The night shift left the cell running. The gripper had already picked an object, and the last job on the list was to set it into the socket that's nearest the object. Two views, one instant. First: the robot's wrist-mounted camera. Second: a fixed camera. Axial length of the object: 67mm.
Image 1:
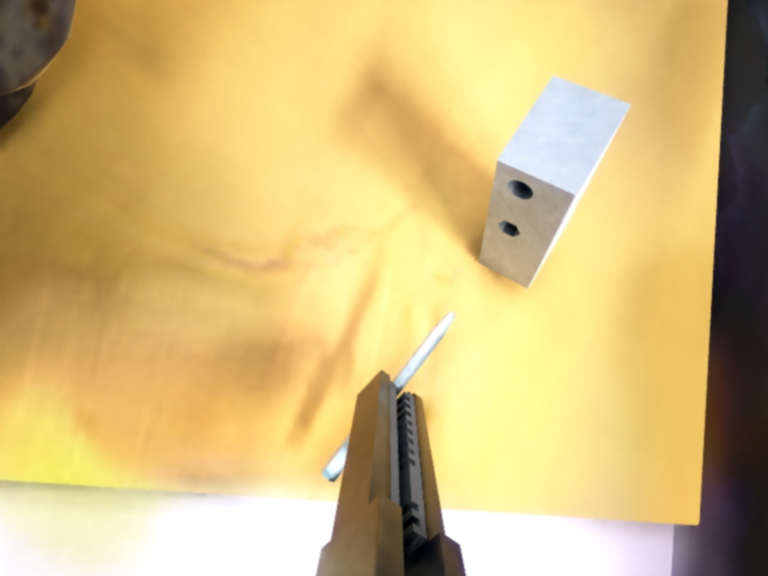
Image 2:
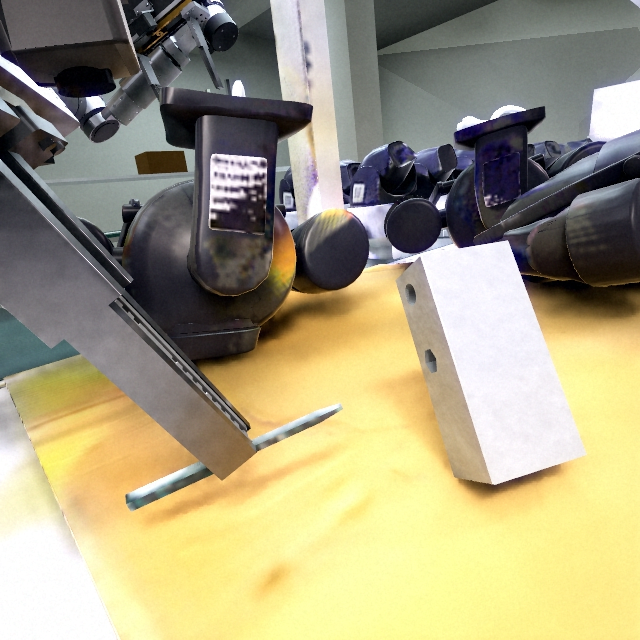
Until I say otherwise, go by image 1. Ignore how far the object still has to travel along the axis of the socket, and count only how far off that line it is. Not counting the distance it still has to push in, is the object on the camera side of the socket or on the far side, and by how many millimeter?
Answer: On the far side, 7.3 mm.
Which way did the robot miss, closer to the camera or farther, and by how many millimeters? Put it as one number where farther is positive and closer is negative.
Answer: +7.3 mm
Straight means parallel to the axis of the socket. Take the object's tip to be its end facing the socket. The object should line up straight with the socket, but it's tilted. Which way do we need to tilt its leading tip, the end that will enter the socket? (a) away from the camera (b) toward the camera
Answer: a
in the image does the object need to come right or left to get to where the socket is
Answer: right
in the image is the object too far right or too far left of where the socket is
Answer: too far left
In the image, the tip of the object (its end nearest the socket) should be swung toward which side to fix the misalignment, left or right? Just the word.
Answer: left
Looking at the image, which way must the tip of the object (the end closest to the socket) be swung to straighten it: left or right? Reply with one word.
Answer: left
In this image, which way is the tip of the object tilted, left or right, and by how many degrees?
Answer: Right, 5.3 degrees
